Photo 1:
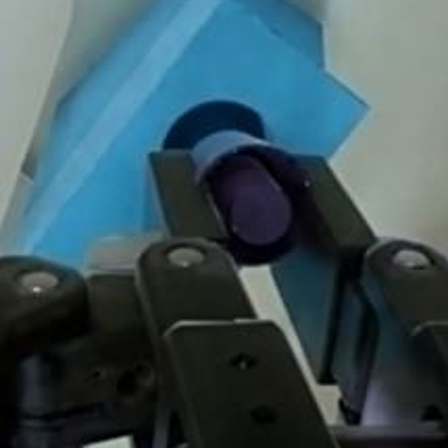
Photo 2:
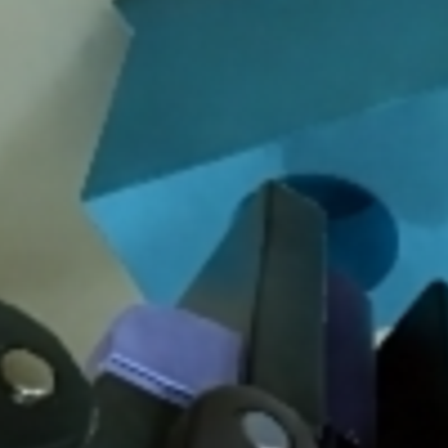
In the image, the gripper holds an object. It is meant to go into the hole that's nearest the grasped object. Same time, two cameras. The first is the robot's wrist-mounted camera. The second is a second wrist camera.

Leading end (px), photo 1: [228, 175]
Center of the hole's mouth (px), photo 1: [220, 159]
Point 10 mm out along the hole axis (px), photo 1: [227, 172]
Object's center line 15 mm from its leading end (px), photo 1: [244, 195]
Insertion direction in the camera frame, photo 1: [0.05, -0.35, 0.94]
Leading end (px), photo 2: [308, 311]
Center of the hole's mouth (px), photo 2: [312, 242]
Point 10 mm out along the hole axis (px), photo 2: [308, 299]
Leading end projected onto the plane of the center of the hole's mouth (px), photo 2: [314, 242]
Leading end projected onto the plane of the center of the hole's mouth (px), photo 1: [219, 160]
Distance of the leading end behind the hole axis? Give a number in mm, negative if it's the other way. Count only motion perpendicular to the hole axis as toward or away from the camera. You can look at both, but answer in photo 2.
0.0
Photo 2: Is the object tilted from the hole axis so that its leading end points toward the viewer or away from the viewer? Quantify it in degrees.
0°
